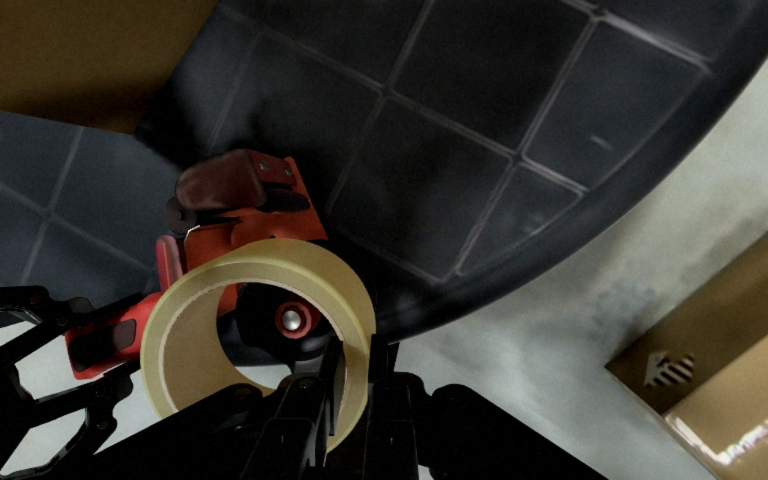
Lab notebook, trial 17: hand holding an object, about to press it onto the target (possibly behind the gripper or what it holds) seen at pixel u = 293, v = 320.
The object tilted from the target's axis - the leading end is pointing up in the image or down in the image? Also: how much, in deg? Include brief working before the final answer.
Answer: Leading end at (286, 326)
30 mm back along its center line: (269, 350)
If it were straight, that would be at (261, 346)
The difference has a component of 3.8 px down in the image
At about 2.07 px/mm, that's 3.8 / 2.07 = 1.8 mm
Its rear end leans asin(1.8 / 30) = 3° that way, so its leading end points up in the image
Answer: Up, 3°
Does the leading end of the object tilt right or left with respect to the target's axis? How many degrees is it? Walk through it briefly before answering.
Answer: Leading end at (286, 326)
30 mm back along its center line: (269, 350)
If it were straight, that would be at (261, 346)
The difference has a component of 7.4 px right
At about 2.04 px/mm, that's 7.4 / 2.04 = 3.6 mm
Its rear end leans asin(3.6 / 30) = 7° that way, so its leading end points left
Answer: Left, 7°
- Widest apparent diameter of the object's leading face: 180 px
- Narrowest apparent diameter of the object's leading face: 167 px
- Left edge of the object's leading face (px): (197, 326)
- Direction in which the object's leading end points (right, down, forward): [0.01, -0.16, 0.99]
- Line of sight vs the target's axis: 27°
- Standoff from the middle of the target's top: 7.4 mm
